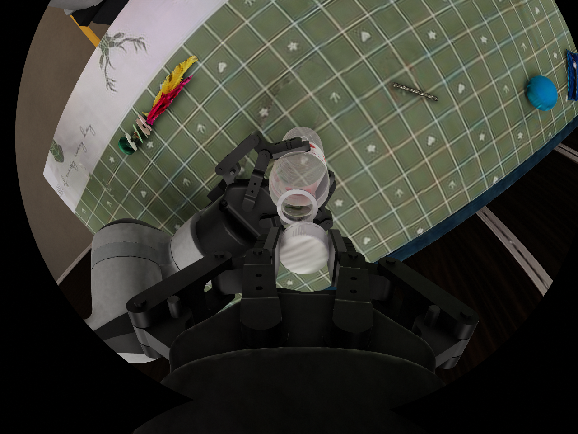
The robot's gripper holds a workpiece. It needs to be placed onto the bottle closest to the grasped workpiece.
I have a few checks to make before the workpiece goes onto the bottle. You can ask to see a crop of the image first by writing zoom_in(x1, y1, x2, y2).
zoom_in(250, 140, 370, 260)
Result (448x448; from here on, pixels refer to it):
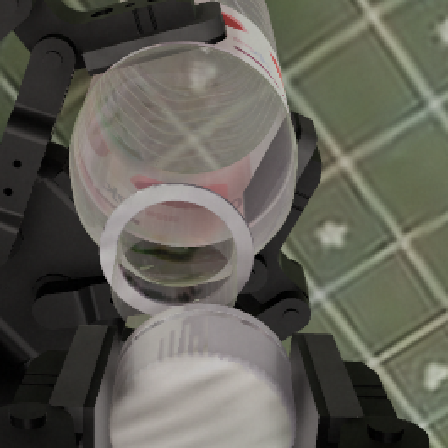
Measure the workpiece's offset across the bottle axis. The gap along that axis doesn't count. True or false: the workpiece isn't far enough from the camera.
False
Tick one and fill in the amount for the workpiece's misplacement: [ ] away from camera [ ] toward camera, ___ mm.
Away from camera, 2 mm
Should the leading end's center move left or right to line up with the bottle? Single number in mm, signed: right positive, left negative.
-6
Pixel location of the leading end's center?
[203, 379]
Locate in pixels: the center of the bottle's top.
[176, 255]
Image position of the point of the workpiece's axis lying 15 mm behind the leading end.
[202, 431]
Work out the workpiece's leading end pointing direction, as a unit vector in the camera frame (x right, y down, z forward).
[0.07, -0.49, 0.87]
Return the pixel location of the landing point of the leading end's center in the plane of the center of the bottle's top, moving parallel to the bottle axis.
[205, 262]
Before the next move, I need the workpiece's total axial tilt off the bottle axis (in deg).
1°
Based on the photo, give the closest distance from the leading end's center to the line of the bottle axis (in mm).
6 mm
